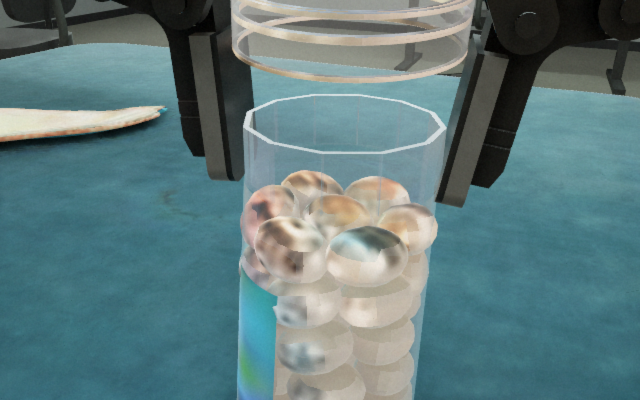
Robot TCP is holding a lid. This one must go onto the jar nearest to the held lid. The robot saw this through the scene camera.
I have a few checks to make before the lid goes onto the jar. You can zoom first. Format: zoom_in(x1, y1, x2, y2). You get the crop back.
zoom_in(190, 0, 550, 360)
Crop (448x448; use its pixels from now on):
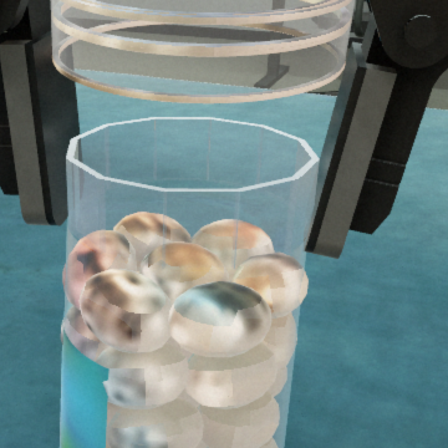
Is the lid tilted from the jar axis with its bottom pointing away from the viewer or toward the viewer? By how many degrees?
Away, 5°
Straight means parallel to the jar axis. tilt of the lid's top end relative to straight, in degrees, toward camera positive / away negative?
+5°
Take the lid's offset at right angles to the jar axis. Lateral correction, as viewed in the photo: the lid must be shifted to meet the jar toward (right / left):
Left
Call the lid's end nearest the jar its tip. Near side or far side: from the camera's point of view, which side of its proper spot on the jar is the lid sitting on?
Far side
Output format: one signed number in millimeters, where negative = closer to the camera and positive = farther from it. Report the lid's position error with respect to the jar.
5
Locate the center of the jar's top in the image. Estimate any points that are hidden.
[190, 148]
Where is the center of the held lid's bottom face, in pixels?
[197, 56]
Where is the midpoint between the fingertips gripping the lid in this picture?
[186, 215]
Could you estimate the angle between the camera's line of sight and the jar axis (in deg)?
73°
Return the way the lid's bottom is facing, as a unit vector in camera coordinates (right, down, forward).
[-0.01, 0.86, 0.51]
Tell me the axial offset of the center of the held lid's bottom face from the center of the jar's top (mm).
17 mm
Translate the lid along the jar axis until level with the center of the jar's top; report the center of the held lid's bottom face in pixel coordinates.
[194, 141]
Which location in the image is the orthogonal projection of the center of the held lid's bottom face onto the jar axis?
[193, 61]
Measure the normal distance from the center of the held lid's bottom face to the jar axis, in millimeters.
5 mm
